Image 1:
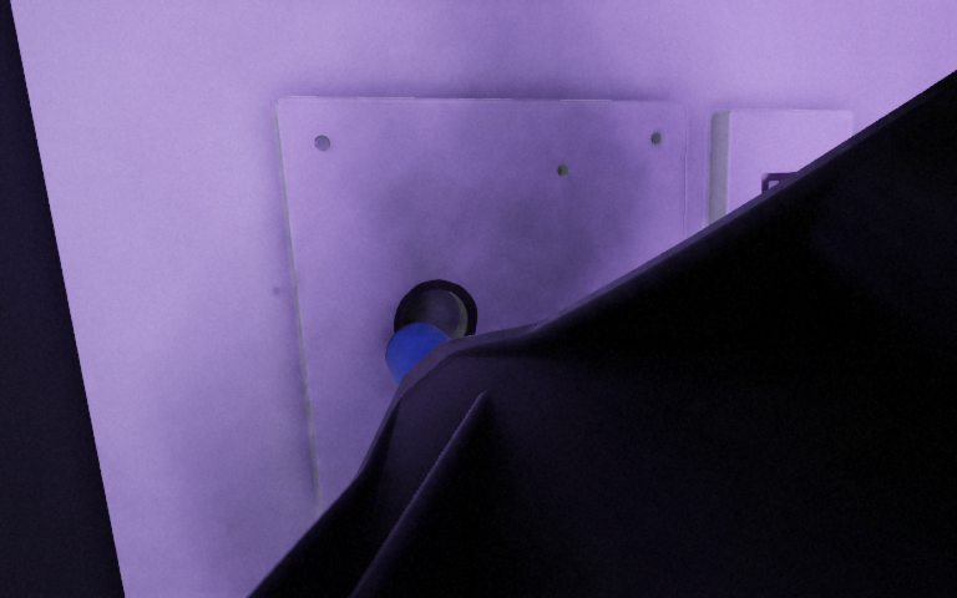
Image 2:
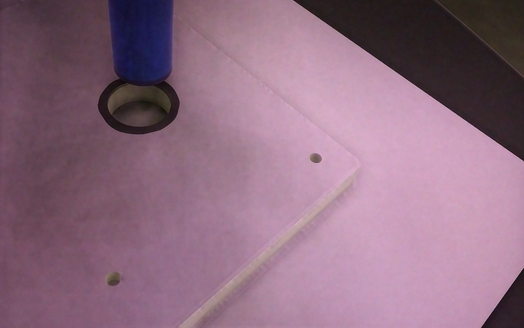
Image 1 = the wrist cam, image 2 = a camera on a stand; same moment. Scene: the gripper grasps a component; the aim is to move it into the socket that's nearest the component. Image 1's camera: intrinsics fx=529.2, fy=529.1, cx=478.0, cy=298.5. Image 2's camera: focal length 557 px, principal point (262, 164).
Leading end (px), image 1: (417, 353)
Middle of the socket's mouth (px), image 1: (436, 322)
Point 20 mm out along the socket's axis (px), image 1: (458, 340)
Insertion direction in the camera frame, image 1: [-0.32, -0.15, 0.94]
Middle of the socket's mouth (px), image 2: (139, 103)
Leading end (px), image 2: (143, 66)
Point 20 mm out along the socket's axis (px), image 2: (137, 47)
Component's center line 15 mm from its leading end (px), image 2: (141, 23)
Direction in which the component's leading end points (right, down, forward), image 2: [-0.14, 0.60, 0.79]
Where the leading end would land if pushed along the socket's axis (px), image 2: (143, 80)
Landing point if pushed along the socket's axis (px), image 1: (413, 348)
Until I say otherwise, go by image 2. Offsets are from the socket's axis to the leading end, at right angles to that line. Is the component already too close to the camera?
No
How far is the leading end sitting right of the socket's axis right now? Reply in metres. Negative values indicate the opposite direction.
0.001
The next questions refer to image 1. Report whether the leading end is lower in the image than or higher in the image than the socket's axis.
Lower
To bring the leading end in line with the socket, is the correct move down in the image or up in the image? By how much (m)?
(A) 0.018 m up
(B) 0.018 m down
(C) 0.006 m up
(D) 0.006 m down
C
